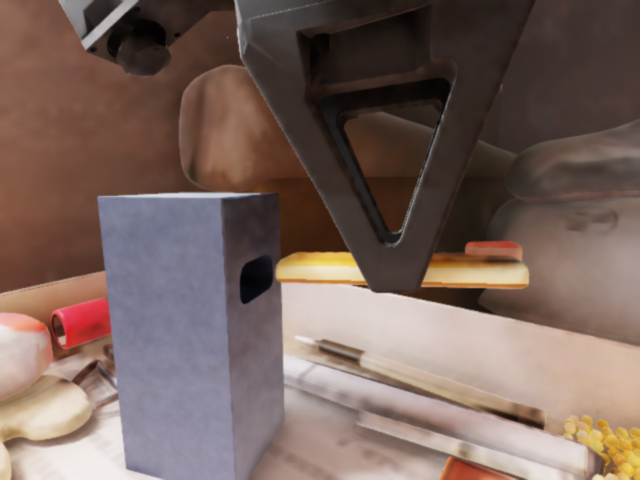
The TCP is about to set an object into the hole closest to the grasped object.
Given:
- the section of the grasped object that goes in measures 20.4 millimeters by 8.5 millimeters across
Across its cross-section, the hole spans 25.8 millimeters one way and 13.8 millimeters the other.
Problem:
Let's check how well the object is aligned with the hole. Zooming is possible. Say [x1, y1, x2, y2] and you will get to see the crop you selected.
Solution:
[170, 150, 470, 450]
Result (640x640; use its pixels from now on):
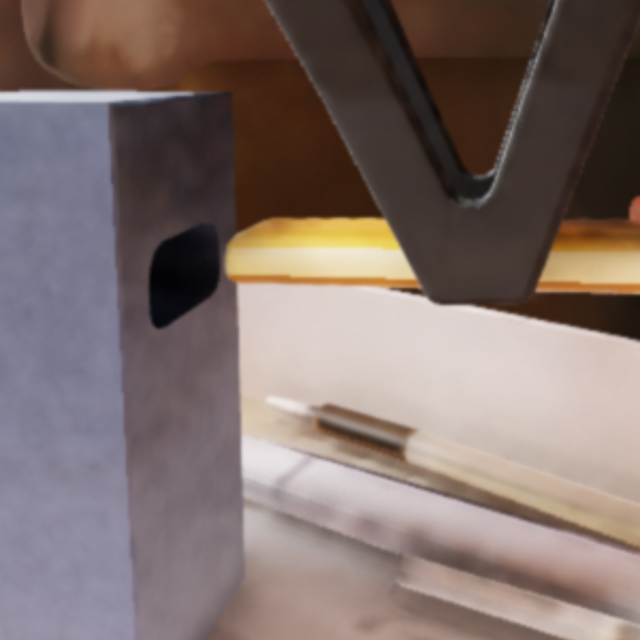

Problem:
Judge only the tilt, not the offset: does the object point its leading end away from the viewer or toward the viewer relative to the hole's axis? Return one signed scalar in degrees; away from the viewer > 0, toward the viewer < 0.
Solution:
-3

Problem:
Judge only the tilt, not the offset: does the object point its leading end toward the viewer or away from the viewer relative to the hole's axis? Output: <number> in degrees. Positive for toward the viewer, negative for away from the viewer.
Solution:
3

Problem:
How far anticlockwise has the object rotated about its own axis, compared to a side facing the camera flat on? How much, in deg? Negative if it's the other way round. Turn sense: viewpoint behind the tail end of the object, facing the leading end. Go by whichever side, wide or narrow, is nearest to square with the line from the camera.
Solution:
11

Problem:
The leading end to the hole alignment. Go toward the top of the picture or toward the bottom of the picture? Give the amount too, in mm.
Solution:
4.2 mm down

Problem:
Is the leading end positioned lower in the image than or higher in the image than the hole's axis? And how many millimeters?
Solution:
4.2 mm higher

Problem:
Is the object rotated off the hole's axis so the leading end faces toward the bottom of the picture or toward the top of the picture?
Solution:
down

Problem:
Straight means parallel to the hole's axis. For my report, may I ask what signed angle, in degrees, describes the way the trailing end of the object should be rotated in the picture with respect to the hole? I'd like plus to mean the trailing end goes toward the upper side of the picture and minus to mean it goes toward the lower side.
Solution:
-3°

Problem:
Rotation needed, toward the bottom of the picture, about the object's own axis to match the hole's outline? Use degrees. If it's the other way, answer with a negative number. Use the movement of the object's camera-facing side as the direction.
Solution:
2

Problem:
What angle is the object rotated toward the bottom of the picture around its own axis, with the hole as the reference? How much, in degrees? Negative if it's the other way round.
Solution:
-2
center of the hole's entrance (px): (187, 271)
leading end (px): (240, 249)
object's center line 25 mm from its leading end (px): (389, 250)
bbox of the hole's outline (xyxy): [149, 221, 219, 327]
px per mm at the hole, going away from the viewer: 2.7
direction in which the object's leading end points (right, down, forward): [-0.97, 0.01, 0.22]
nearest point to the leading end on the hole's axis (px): (233, 274)
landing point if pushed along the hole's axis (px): (195, 246)
